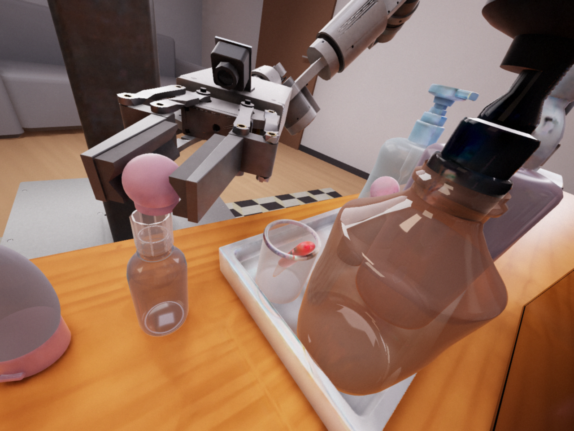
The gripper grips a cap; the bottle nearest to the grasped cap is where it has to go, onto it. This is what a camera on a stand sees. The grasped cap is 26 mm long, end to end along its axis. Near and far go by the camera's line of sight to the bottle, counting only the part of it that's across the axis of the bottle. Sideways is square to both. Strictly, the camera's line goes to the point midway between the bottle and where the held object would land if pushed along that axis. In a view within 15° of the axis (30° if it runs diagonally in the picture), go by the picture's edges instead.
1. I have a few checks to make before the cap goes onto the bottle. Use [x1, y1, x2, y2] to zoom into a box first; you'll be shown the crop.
[100, 130, 210, 240]
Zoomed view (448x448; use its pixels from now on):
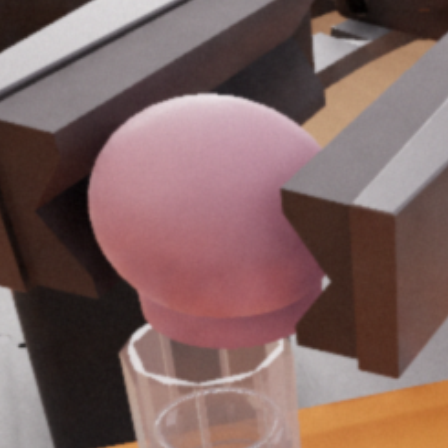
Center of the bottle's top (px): (208, 344)
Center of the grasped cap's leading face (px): (236, 302)
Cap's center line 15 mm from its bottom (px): (223, 193)
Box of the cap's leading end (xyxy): [142, 259, 322, 350]
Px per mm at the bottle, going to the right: 9.3
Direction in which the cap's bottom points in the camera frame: [-0.23, 0.79, 0.57]
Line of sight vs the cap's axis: 55°
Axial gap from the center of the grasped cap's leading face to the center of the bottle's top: 0.6 cm
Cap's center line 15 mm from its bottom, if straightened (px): (223, 192)
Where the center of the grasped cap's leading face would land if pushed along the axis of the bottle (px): (240, 342)
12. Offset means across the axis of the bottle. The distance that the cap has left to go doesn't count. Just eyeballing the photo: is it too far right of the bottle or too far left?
It's too far right.
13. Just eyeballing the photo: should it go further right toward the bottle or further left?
It should go further left.
